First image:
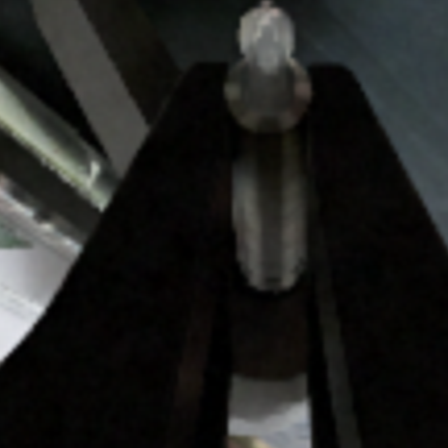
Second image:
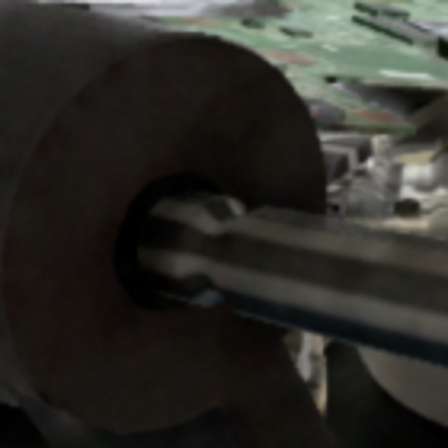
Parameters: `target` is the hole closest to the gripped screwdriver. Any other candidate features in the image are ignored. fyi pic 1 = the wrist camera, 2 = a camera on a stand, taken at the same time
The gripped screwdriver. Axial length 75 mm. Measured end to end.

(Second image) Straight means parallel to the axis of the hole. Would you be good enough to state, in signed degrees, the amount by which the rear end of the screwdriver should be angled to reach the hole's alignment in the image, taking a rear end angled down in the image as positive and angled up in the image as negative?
+6°
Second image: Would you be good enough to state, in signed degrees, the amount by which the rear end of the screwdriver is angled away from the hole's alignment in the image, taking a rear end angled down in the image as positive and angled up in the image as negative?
-6°
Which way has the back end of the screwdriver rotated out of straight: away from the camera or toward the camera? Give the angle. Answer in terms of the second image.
Away from the camera, 2°
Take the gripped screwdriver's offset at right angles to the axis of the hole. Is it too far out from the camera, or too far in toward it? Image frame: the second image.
Too far in toward the camera, 0.7 mm.
